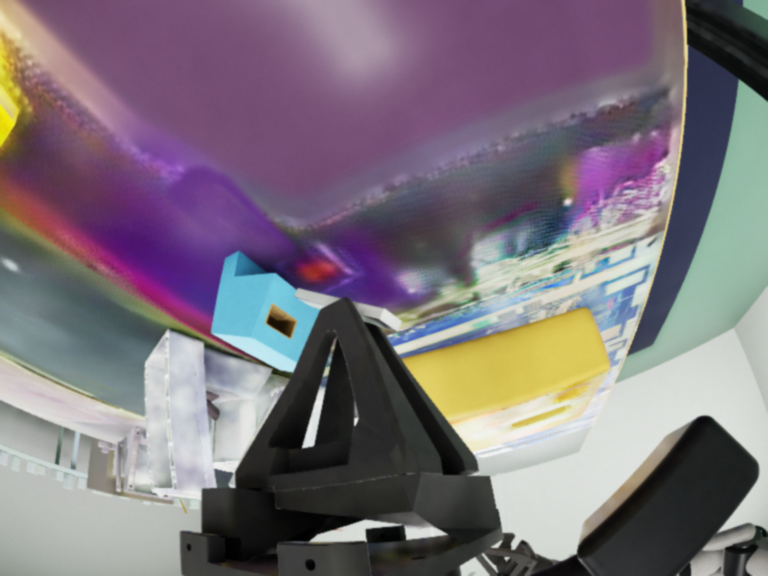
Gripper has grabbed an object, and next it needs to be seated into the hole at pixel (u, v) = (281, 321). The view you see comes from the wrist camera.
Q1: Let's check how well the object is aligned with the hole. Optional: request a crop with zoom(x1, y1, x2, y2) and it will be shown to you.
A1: zoom(200, 210, 380, 390)
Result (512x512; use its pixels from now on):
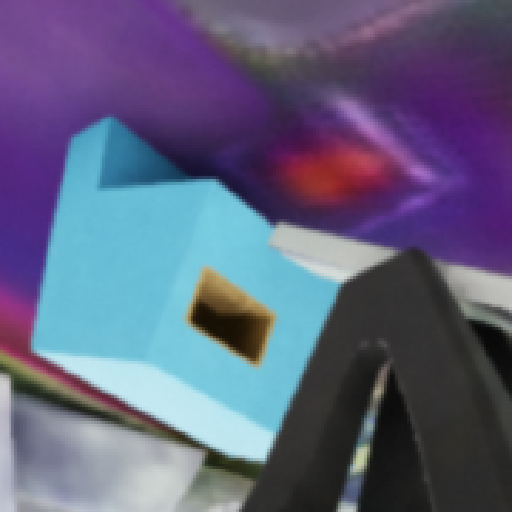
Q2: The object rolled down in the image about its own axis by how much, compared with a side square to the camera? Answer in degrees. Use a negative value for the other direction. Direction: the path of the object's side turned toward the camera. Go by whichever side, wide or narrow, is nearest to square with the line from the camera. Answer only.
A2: -13.3
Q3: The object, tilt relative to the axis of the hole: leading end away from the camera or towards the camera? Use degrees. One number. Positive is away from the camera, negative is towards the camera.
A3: 10.3
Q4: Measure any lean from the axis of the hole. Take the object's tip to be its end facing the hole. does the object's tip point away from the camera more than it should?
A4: yes
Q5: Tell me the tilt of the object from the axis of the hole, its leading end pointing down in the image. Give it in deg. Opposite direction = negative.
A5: -10.3
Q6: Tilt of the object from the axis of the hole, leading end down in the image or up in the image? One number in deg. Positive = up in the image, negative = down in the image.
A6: 10.3
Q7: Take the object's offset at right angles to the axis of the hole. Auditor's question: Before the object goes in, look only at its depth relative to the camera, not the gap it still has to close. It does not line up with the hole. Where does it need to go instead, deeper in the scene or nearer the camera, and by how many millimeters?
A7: Nearer the camera, 3.1 mm
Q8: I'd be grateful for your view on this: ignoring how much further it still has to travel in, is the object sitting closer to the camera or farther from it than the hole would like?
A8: farther
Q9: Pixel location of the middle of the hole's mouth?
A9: (232, 318)
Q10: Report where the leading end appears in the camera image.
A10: (299, 249)
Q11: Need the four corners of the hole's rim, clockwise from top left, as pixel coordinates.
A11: (207, 269), (273, 315), (256, 364), (188, 321)
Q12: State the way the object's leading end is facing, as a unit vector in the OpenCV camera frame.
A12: [-0.75, -0.14, 0.65]
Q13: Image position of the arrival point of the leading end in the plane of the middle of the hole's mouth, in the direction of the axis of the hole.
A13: (245, 250)
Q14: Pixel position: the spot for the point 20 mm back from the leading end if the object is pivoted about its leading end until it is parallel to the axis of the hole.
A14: (391, 247)
